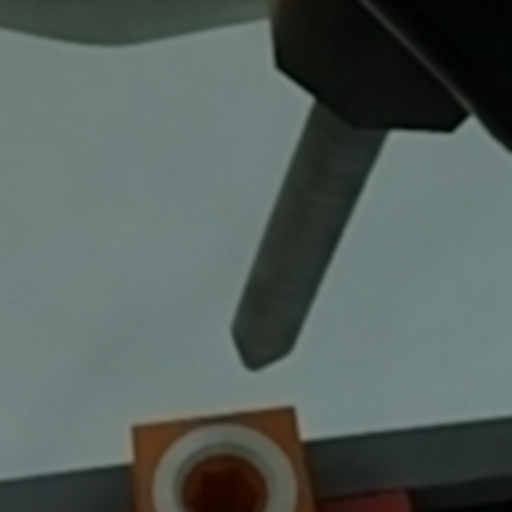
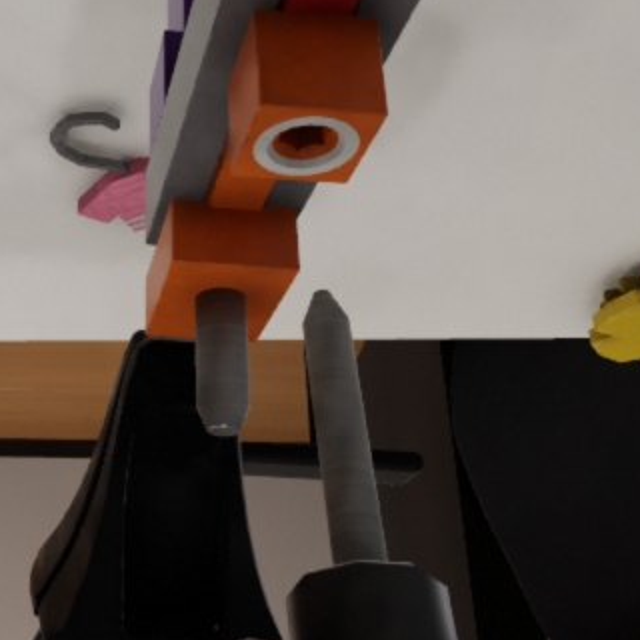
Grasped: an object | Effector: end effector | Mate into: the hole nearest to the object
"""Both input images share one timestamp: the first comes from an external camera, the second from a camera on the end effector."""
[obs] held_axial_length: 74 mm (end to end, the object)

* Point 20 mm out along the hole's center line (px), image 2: [314, 268]
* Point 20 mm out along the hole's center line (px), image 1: [229, 391]
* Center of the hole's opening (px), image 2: [305, 147]
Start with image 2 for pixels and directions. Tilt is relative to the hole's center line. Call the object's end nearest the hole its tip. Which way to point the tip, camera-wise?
Toward the camera.
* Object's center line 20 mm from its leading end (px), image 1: [305, 227]
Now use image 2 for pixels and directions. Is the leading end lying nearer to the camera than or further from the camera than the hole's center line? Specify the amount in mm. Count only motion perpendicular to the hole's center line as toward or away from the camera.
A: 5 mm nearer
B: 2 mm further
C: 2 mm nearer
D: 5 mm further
C
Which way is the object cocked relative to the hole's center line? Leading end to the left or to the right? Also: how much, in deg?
Left, 3.0°
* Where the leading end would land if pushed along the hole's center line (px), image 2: [309, 139]
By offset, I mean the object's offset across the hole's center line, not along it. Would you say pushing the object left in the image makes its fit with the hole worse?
No
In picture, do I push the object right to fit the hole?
No
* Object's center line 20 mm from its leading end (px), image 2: [340, 425]
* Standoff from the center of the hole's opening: 25 mm
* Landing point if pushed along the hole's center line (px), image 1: [242, 487]
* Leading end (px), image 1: [252, 363]
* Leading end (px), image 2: [321, 292]
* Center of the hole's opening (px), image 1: [225, 489]
